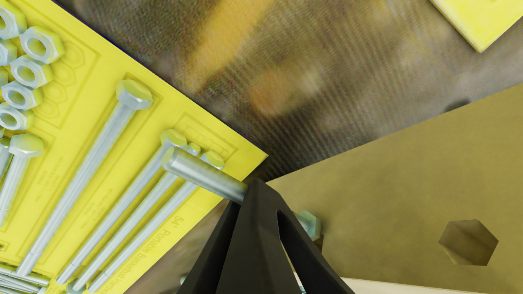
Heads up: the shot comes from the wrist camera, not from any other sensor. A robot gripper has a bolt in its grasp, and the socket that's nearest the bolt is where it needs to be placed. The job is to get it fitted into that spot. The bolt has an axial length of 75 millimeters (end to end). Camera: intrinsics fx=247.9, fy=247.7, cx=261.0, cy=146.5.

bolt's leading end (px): [309, 228]
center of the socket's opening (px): [311, 244]
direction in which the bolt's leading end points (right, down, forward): [0.65, 0.47, 0.60]
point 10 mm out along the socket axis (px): [295, 237]
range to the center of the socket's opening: 12.3 cm
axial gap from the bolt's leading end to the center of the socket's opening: 2.6 mm
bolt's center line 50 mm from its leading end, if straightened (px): [215, 183]
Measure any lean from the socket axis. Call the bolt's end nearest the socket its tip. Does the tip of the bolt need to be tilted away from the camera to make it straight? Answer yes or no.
no
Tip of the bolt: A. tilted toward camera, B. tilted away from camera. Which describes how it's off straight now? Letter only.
B
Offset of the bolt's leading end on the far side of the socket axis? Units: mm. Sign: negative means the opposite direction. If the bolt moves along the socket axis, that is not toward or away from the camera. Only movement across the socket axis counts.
2.5
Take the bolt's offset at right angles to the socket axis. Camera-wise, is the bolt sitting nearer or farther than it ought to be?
farther
